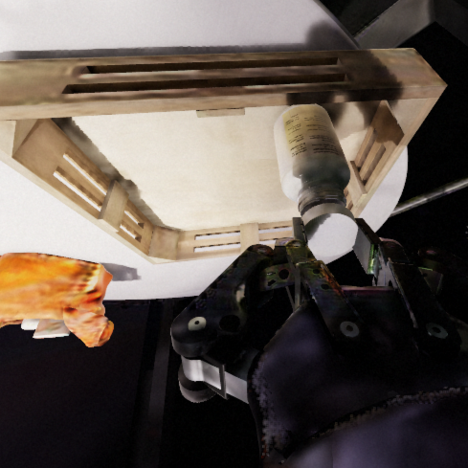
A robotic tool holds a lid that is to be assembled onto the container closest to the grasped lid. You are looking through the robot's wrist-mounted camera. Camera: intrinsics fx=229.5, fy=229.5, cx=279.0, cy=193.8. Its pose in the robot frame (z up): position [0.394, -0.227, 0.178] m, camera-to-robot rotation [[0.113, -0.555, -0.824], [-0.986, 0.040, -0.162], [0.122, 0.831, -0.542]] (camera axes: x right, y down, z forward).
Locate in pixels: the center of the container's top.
(323, 210)
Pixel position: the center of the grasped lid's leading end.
(326, 225)
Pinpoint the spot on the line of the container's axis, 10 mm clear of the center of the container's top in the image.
(326, 222)
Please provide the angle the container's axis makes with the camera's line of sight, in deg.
63°
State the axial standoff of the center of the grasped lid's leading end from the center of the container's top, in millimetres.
12.6 mm
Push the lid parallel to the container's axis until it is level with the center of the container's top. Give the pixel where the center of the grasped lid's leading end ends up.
(322, 210)
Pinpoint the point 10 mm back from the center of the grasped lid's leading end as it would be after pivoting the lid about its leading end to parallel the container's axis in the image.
(330, 238)
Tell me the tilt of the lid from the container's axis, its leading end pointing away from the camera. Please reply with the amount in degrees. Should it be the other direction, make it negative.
26
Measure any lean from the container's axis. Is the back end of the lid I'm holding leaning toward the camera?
Yes.
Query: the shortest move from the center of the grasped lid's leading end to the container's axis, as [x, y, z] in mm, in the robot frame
[0.3, 0.0, 0.0]
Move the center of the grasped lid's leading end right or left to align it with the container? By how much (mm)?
Right, 0.1 mm
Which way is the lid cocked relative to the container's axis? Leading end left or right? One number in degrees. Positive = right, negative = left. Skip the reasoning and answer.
0
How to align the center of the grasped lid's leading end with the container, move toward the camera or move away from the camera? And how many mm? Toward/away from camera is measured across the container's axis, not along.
Toward, 0.3 mm
